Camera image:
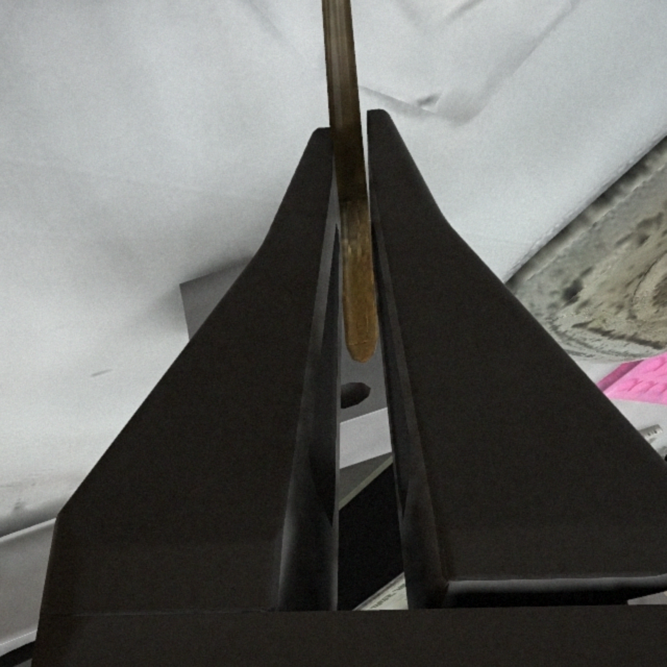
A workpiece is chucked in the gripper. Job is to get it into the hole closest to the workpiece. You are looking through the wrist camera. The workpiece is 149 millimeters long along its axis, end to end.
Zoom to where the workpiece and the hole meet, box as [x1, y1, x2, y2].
[290, 270, 490, 470]
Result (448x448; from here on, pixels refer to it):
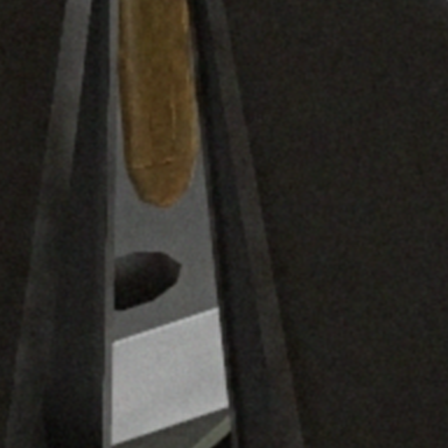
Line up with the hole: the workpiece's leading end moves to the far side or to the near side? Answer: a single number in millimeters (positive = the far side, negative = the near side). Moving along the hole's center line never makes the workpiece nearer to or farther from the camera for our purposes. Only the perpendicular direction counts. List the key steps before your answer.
Leading end at (164, 201), hole at (130, 280)
Gap along the axis ≈ 22.2 mm
Pushed straight in, it lands at (188, 288)
Its miss has a component of 24.6 px to the near side
Scale that way ≈ 7.24 px/mm
Offset = 24.6 / 7.24 = 3.4 mm
So: 3.4
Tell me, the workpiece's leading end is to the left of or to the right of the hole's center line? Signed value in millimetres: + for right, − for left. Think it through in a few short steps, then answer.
Leading end at (164, 201), hole at (130, 280)
Gap along the axis ≈ 22.2 mm
Pushed straight in, it lands at (188, 288)
Its miss has a component of 53.7 px right
Scale that way ≈ 8.07 px/mm
Offset = 53.7 / 8.07 = 6.7 mm
So: 6.7
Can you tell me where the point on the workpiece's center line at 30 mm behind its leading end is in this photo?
(152, 41)
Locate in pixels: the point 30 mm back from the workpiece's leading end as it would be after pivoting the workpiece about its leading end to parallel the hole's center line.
(122, 46)
